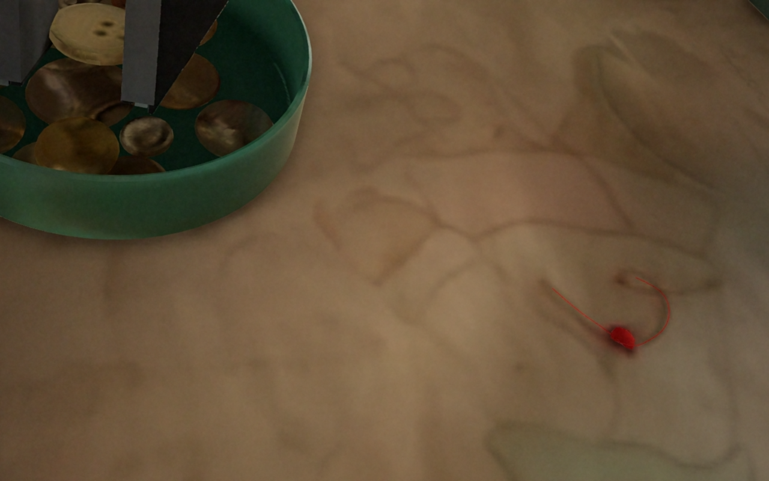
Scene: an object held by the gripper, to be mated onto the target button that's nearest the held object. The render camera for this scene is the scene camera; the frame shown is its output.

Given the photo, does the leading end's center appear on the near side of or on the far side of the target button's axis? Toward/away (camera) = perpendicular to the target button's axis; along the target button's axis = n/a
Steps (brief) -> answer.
Leading end at (100, 42), target button at (81, 89)
Gap along the axis ≈ 9.9 mm
Pushed straight on, it lands at (102, 77)
Its miss has a component of 11.7 px to the far side
Scale that way ≈ 3.16 px/mm
Offset = 11.7 / 3.16 = 3.7 mm
Answer: far side

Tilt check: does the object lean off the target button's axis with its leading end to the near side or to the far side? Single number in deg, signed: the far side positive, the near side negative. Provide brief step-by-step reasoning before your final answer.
If it were straight, the object would be seen about 50° from end-on
It's seen about 55° from end-on
Its top leans 55 - 50 = 5° to the far side, so its leading end points to the near side
Answer: -5

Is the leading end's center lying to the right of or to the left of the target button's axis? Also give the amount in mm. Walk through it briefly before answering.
Leading end at (100, 42), target button at (81, 89)
Gap along the axis ≈ 9.9 mm
Pushed straight on, it lands at (102, 77)
Its miss has a component of 21.7 px right
Scale that way ≈ 4.81 px/mm
Offset = 21.7 / 4.81 = 4.5 mm
Answer: right, 4.5 mm
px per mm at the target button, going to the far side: 3.2
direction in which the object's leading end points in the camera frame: [-0.23, 0.67, 0.71]
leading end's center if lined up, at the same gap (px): (78, 53)
